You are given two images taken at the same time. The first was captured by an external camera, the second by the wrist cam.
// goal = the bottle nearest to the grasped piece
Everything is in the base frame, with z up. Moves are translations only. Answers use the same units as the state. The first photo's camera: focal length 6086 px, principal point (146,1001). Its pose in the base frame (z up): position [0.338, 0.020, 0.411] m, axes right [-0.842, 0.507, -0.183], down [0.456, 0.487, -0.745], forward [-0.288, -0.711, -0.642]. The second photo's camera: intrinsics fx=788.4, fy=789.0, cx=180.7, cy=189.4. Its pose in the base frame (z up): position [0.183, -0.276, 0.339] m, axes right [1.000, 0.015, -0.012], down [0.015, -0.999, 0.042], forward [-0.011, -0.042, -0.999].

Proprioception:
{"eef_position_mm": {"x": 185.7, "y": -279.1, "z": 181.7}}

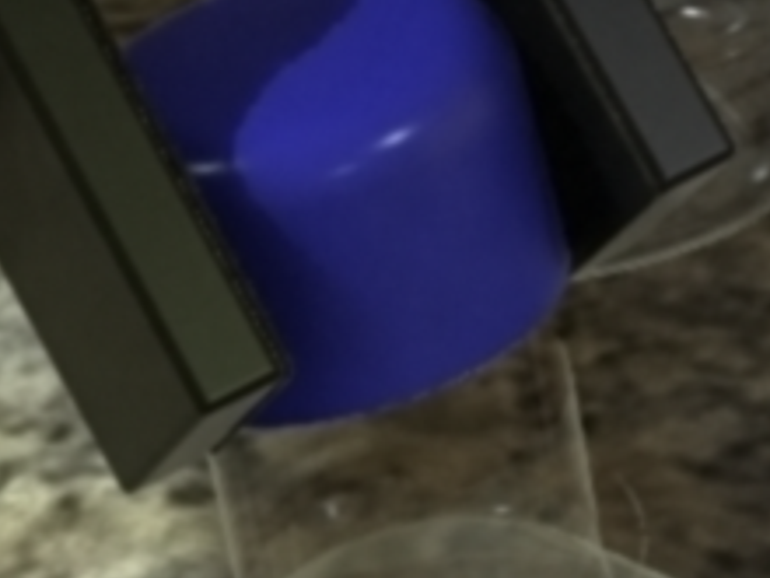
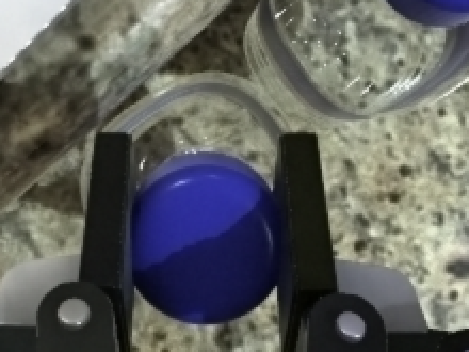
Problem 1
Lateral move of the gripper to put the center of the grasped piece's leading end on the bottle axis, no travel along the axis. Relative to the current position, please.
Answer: {"x": 0.2, "y": 4.1, "z": 0.0}
